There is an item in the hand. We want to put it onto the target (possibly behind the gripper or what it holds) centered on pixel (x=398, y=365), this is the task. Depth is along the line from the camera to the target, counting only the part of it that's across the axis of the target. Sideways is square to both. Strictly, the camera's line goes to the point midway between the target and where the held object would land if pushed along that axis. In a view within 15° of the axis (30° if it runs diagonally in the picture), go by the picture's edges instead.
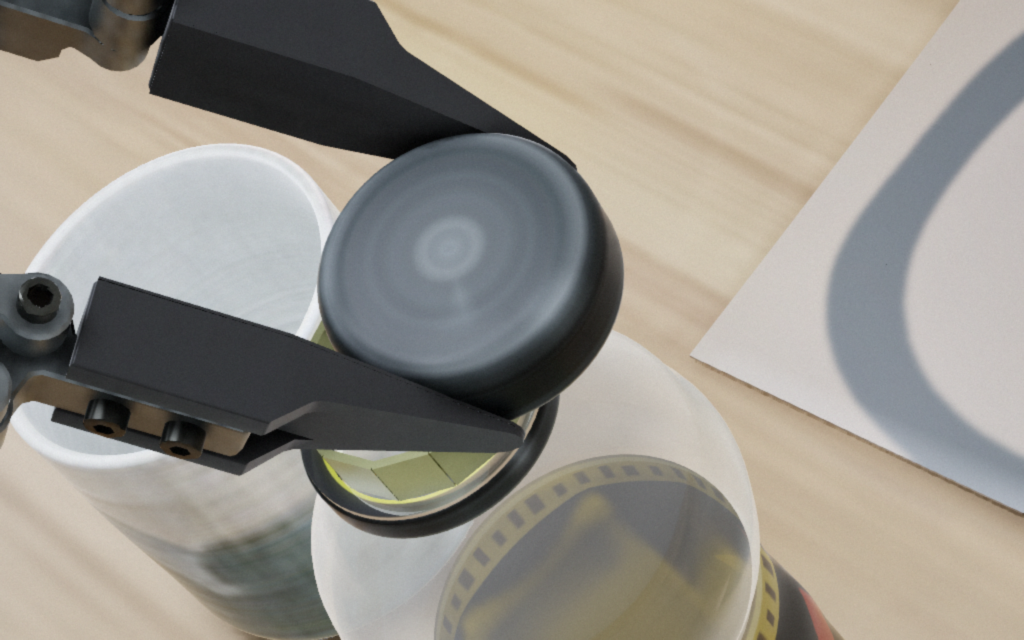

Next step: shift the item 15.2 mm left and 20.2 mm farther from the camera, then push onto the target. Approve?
Not yet. Tilt the item's upper end 2° left and 7° farther from the camera, pivoting on its lower end. Then make that move, and slide it straight on.
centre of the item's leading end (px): (481, 297)
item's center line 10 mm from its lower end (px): (457, 261)
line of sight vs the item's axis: 36°
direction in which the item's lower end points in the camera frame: [0.31, 0.48, 0.82]
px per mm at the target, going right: 6.8
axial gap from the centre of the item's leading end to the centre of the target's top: 22.6 mm
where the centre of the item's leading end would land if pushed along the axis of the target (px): (545, 382)
